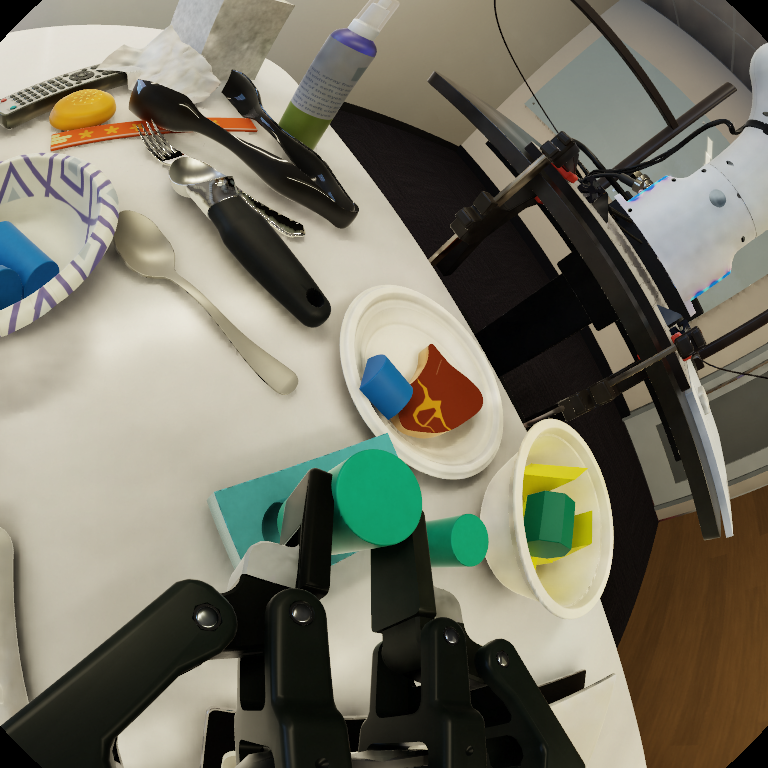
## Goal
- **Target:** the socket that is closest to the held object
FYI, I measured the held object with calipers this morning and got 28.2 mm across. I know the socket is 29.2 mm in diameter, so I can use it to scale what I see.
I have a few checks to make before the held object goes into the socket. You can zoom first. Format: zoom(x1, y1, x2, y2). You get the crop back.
zoom(220, 420, 430, 630)
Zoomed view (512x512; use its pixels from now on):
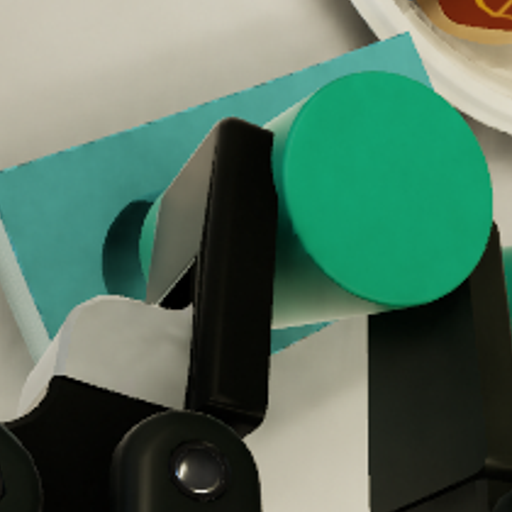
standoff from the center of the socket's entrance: 12.9 mm
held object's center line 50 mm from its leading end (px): [361, 199]
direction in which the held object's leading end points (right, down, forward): [-0.52, 0.46, 0.71]
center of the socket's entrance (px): [178, 265]
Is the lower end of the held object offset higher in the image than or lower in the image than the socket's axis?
higher
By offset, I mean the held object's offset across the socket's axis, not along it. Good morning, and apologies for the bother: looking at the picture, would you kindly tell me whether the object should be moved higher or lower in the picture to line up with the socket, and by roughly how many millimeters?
Lower, by 1.1 mm
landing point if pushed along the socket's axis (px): [192, 258]
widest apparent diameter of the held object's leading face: 164 px
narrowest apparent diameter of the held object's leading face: 149 px
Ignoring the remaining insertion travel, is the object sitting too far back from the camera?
Yes.
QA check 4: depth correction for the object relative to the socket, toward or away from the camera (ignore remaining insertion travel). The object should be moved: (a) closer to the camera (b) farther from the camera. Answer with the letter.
a
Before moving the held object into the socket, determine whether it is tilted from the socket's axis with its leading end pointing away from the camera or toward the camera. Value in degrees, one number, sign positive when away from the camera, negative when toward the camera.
0
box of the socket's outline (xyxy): [101, 188, 251, 343]
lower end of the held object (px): [218, 254]
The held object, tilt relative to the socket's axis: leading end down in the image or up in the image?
down
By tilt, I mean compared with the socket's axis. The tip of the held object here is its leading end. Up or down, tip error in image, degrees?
Down 4°
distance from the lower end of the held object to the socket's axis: 3.2 mm
